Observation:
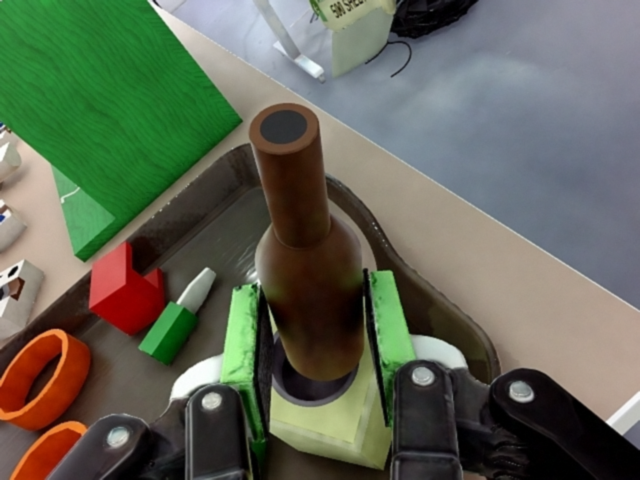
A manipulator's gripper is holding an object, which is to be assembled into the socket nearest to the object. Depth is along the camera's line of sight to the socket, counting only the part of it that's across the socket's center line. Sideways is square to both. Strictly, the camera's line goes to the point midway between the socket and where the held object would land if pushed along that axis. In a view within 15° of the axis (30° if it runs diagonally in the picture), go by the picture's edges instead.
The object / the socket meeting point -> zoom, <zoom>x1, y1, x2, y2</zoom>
<zoom>130, 120, 450, 440</zoom>
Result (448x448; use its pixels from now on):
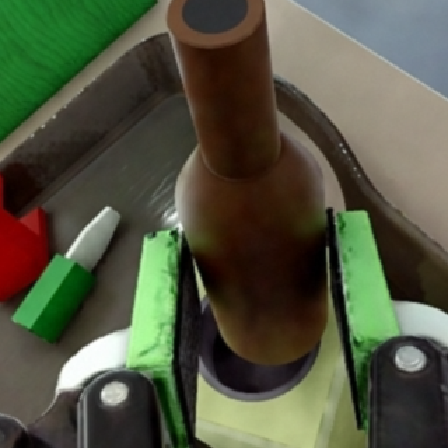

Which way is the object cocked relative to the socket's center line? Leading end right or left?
Left

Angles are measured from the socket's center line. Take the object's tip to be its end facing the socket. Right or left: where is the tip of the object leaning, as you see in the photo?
left

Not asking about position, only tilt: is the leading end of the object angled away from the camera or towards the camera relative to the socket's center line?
Towards

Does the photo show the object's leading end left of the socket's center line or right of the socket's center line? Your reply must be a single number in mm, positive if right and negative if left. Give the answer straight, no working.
6.7

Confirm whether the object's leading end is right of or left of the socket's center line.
Right

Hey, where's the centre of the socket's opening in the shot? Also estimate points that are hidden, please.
[254, 333]

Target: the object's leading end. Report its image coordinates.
[272, 311]

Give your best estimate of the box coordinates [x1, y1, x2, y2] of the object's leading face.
[217, 260, 328, 365]

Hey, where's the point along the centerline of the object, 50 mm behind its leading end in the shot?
[253, 211]

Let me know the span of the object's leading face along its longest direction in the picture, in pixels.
112 px

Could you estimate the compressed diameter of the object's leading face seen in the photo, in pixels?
104 px

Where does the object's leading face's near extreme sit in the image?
[299, 359]

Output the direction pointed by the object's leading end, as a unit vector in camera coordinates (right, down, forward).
[0.08, 0.55, 0.83]

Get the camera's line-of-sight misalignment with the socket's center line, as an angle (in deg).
17.5°

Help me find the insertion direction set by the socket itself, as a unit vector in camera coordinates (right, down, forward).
[0.14, 0.46, 0.88]

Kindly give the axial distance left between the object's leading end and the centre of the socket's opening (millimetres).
13.1 mm

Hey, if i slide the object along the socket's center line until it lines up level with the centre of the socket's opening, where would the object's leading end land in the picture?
[279, 325]
